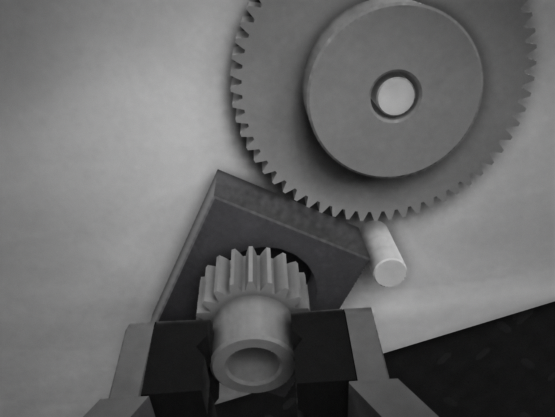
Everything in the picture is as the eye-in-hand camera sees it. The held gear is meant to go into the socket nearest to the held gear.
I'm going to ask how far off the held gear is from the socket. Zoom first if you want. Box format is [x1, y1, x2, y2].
[110, 137, 390, 417]
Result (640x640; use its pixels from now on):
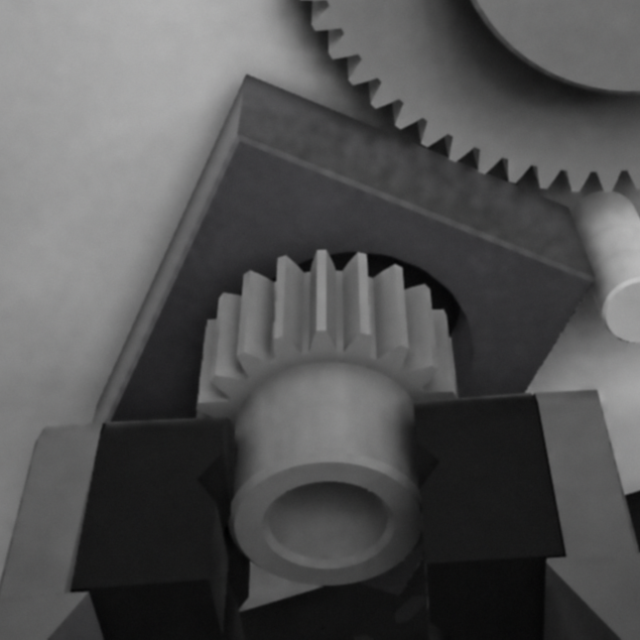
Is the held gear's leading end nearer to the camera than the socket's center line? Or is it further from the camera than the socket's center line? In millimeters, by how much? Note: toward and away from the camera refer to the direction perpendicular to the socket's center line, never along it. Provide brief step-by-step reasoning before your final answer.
Leading end at (328, 346), socket at (353, 357)
Gap along the axis ≈ 8.6 mm
Pushed straight in, it lands at (327, 297)
Its miss has a component of 61.2 px nearer to the camera
Scale that way ≈ 8.53 px/mm
Offset = 61.2 / 8.53 = 7.2 mm
Answer: Nearer, 7.2 mm
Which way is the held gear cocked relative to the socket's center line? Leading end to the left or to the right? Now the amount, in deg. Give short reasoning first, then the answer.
Leading end at (328, 346)
20 mm back along its center line: (328, 520)
If it were straight, that would be at (329, 490)
The difference has a component of 2.0 px to the left
At about 12.81 px/mm, that's 2.0 / 12.81 = 0.2 mm
Its rear end leans asin(0.2 / 20) = 1° that way, so its leading end points to the right
Answer: Right, 1°
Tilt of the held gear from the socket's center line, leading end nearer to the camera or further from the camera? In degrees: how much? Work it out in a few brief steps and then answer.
If it were straight, the held gear would be seen about 34° from end-on
It's seen about 43° from end-on
Its rear end leans 43 - 34 = 9° further from the camera, so its leading end points nearer to the camera
Answer: Nearer, 9°
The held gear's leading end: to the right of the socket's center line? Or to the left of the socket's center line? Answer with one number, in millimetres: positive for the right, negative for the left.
-2.4
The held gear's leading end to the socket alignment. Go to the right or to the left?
Right
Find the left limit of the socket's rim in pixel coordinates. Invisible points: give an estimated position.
(231, 361)
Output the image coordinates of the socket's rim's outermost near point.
(351, 251)
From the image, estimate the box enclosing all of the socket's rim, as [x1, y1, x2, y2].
[232, 252, 472, 454]
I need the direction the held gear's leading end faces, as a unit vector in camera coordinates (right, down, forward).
[-0.04, -0.57, 0.82]
